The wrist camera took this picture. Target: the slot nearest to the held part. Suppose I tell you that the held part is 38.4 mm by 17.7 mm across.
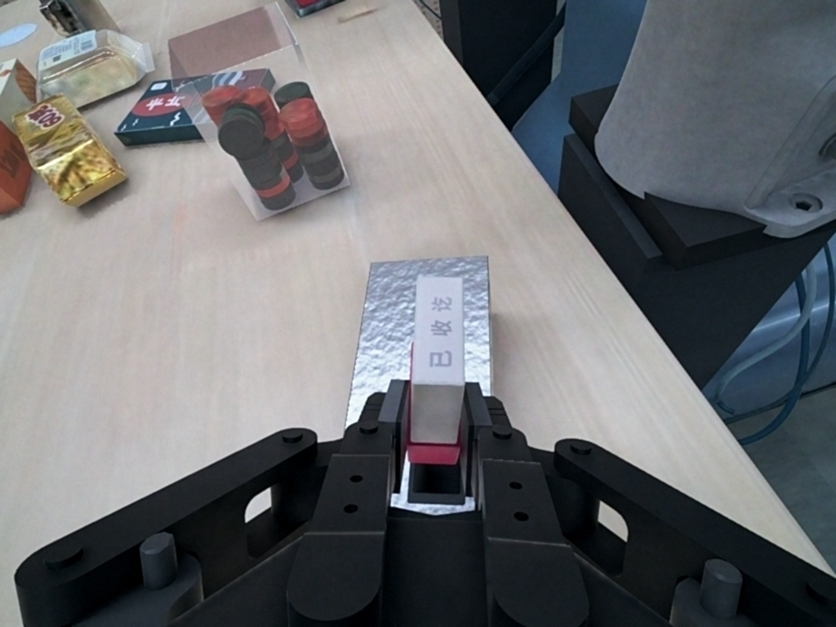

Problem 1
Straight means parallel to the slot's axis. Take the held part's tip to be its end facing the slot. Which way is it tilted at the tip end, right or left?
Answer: left
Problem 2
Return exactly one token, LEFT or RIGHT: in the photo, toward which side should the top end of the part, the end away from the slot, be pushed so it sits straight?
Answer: LEFT
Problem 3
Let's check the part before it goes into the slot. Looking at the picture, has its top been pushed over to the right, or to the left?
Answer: Right
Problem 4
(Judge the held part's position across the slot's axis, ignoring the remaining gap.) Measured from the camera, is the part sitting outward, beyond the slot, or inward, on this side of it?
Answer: Outward
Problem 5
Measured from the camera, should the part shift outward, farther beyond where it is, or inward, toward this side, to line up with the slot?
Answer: Inward
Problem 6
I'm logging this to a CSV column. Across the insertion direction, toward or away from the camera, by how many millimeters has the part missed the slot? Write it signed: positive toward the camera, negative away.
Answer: -4.4
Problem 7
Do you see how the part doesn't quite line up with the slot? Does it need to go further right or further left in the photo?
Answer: It needs to go further left.
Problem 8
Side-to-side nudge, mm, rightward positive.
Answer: -2.6 mm
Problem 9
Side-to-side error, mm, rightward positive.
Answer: 2.6 mm
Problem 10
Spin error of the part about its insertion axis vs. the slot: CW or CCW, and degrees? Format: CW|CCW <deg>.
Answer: CCW 2
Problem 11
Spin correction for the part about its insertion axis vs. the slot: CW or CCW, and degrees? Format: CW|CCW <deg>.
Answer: CW 2
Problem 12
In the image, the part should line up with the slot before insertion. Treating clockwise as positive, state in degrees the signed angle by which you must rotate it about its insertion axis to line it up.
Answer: +2°
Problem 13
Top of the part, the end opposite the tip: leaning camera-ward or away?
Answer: Camera-ward
